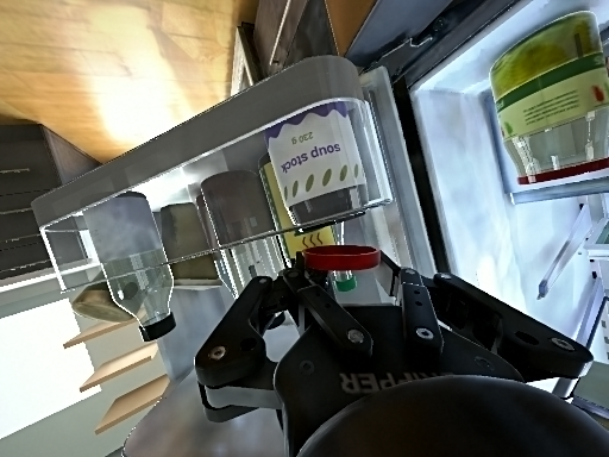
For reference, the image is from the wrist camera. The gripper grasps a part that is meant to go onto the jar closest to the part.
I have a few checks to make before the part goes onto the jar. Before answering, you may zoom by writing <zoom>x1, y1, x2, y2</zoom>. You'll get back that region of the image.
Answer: <zoom>270, 180, 400, 310</zoom>
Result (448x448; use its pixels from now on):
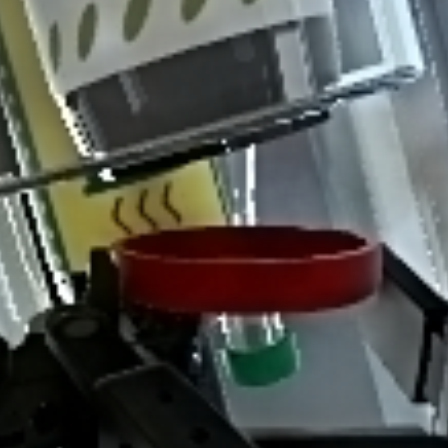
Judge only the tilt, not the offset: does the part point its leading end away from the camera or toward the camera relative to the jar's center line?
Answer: away
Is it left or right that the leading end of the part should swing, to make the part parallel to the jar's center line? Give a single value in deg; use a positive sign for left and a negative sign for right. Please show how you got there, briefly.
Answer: Leading end at (239, 240)
10 mm back along its center line: (240, 280)
If it were straight, that would be at (250, 279)
The difference has a component of 9.2 px left
At about 4.1 px/mm, that's 9.2 / 4.1 = 2.2 mm
Its back end leans asin(2.2 / 10) = 13° that way, so its leading end points right
Final answer: 13
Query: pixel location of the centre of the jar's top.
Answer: (215, 148)
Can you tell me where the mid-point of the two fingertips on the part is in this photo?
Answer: (231, 272)
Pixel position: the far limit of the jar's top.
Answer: (213, 141)
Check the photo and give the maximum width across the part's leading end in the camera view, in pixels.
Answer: 270
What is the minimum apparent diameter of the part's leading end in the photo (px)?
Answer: 38
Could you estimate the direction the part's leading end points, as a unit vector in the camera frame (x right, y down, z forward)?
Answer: [-0.03, -1.00, -0.02]
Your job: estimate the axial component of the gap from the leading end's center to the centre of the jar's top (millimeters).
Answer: 23.5
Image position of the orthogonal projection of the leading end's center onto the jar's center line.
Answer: (239, 240)
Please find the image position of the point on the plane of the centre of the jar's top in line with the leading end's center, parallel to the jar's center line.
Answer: (215, 148)
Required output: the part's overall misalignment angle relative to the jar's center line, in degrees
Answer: 13
